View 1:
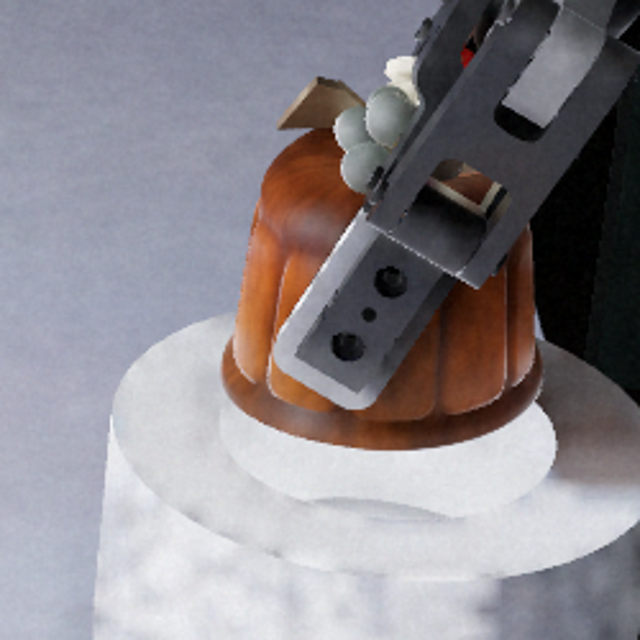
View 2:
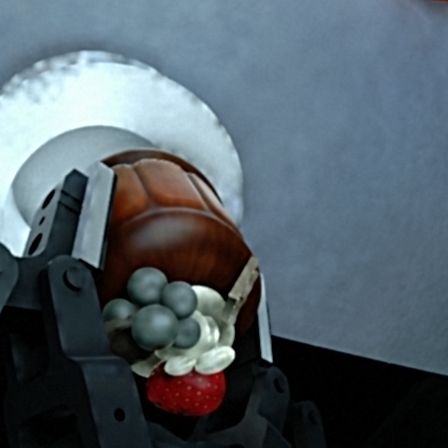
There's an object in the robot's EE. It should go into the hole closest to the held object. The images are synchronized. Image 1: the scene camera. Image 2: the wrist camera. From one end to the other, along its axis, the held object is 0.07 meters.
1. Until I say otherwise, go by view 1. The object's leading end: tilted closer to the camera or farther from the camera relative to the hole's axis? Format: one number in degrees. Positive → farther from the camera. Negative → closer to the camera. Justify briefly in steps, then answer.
Leading end at [381, 379]
50 mm back along its center line: [392, 149]
If it were straight, that would be at [408, 153]
The difference has a component of 2.7 px farther from the camera
At about 2.38 px/mm, that's 2.7 / 2.38 = 1.1 mm
Its rear end leans asin(1.1 / 50) = 1° that way, so its leading end points closer to the camera
So: -1

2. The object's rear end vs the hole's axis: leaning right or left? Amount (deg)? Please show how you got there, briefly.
Leading end at [381, 379]
50 mm back along its center line: [392, 149]
If it were straight, that would be at [408, 153]
The difference has a component of 16.9 px left
At about 5.21 px/mm, that's 16.9 / 5.21 = 3.2 mm
Its rear end leans asin(3.2 / 50) = 4° that way, so its leading end points right
So: 4° left

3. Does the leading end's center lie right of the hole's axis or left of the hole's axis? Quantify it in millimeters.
2.4 mm left

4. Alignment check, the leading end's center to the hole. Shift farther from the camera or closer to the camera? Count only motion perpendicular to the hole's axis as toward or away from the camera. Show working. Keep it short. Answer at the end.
View 1: leading end at [381, 379], hole at [388, 432]
View 2: leading end at [139, 237], hole at [97, 219]
Let g be the gap along the axis, d the offset away from view 1's camera, and s the offset to the right in view 1
s ≈ -2.4 mm
In view 1 it looks 10.1 mm out along the axis: 0.87 g + 0.5 d = 10.1
In view 2 it looks 12.9 mm across the axis (right is positive): 0.74 d - 0.68 s = 12.9
Solving: g = 2.9 mm, d = 15.2 mm
So: Closer
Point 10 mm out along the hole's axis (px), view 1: [393, 387]
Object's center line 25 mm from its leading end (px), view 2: [157, 270]
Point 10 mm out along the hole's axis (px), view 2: [100, 232]
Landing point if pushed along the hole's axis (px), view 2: [138, 233]
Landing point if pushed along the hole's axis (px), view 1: [380, 392]

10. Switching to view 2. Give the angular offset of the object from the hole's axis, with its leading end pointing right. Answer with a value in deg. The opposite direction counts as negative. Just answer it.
-4

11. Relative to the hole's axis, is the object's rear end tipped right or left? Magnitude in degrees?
4° right
